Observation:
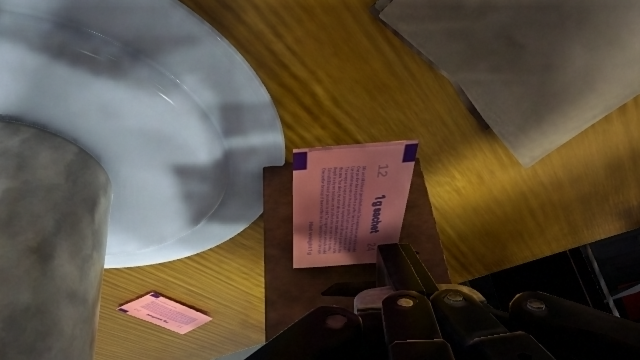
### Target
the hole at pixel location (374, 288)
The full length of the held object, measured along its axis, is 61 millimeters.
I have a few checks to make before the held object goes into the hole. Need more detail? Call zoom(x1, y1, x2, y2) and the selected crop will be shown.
zoom(210, 80, 480, 350)
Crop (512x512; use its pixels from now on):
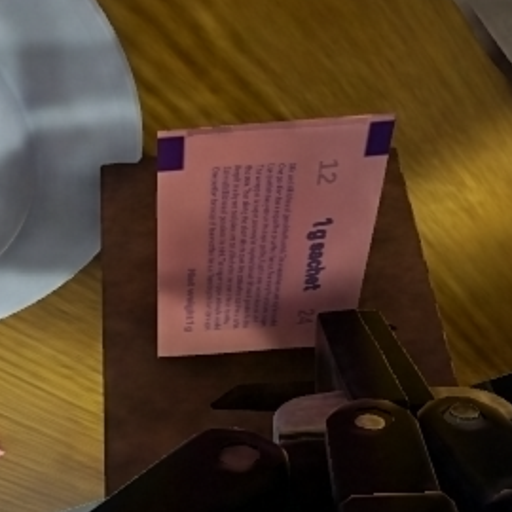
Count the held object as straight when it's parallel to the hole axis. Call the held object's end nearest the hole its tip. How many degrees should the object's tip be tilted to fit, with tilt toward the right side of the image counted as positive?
-2°
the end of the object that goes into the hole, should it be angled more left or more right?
left
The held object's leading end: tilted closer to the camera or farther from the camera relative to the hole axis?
closer
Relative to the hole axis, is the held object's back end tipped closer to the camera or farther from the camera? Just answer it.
farther
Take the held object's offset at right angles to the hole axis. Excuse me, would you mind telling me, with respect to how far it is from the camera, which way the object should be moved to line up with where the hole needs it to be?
Nearer the camera
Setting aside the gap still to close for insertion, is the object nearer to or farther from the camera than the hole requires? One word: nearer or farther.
farther
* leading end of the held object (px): [254, 350]
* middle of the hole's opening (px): [311, 396]
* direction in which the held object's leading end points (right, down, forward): [-0.02, 0.63, 0.77]
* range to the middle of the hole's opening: 18.3 cm
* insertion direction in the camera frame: [-0.04, 0.60, 0.80]
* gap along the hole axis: 10.2 mm
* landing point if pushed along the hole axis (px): [250, 375]
